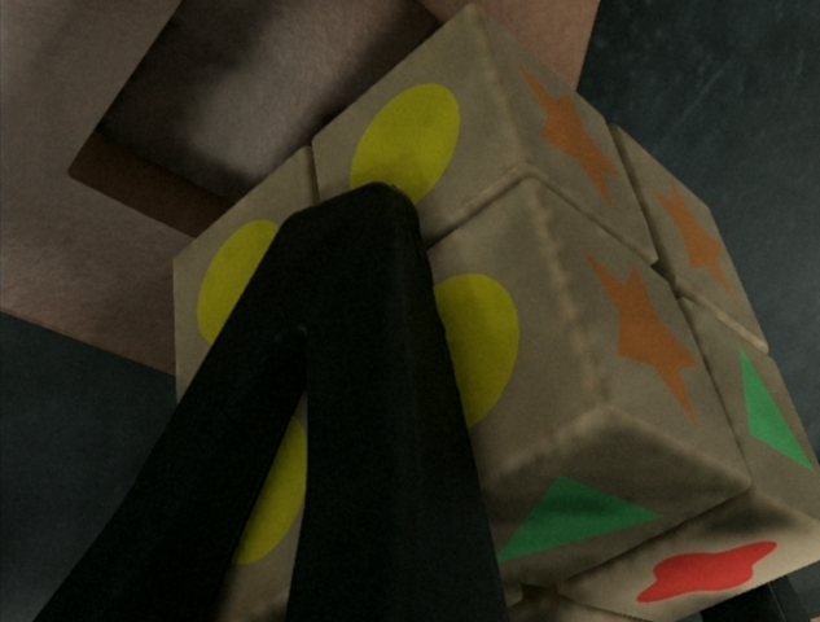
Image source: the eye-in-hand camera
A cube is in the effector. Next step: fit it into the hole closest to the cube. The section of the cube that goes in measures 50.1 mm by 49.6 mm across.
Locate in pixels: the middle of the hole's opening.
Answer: [307, 117]
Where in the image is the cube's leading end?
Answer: [453, 223]
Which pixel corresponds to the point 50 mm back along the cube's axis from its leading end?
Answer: [539, 600]
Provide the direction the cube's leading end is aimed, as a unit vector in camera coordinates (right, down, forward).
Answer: [-0.20, -0.80, 0.57]
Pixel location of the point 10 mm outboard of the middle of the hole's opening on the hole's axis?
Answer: [329, 142]
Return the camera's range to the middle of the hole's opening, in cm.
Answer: 16.2 cm
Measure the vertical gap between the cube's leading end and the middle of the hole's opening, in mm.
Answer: 43.4 mm
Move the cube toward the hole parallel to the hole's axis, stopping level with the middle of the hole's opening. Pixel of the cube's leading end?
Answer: [335, 100]
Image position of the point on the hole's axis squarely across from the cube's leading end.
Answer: [419, 246]
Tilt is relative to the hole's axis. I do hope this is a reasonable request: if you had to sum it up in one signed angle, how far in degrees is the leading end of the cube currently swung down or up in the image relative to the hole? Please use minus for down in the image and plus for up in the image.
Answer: +18°
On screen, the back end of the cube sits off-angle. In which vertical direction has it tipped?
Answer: Down
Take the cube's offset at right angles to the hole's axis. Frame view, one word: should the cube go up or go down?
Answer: down
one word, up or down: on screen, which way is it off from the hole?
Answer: up
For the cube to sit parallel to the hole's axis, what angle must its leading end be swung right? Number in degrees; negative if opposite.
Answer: -15
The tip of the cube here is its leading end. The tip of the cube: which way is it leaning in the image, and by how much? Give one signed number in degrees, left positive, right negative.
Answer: -15°
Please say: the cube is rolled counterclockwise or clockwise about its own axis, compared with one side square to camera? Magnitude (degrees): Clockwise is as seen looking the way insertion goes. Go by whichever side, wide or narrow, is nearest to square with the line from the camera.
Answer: Counterclockwise, 33°
